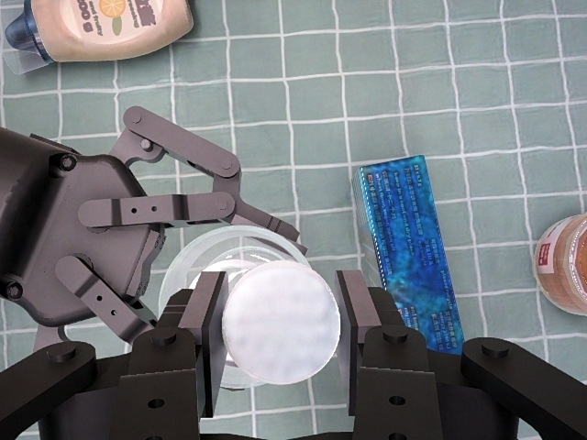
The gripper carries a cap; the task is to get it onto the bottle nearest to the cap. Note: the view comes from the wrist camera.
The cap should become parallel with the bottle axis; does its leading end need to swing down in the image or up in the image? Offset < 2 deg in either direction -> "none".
Down
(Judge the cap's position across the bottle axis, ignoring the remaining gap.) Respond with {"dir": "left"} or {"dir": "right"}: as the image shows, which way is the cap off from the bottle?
{"dir": "right"}
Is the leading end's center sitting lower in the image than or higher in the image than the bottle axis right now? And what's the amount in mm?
Lower, 1 mm
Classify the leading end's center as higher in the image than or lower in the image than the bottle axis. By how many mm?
Lower, 1 mm
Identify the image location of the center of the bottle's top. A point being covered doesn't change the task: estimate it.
(231, 311)
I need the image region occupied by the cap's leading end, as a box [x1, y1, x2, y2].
[225, 259, 336, 370]
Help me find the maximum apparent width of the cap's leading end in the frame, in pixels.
112 px
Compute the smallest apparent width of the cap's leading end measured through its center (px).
110 px
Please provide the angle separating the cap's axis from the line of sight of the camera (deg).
13 deg
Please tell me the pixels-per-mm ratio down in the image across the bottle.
3.6
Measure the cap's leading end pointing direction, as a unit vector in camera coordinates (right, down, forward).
[-0.02, -0.06, 1.00]
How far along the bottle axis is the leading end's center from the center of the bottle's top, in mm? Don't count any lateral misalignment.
Unclear when looking along the axis: probably 0 to 14 mm. A look from the side would help.
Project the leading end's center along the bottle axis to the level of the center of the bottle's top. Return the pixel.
(281, 314)
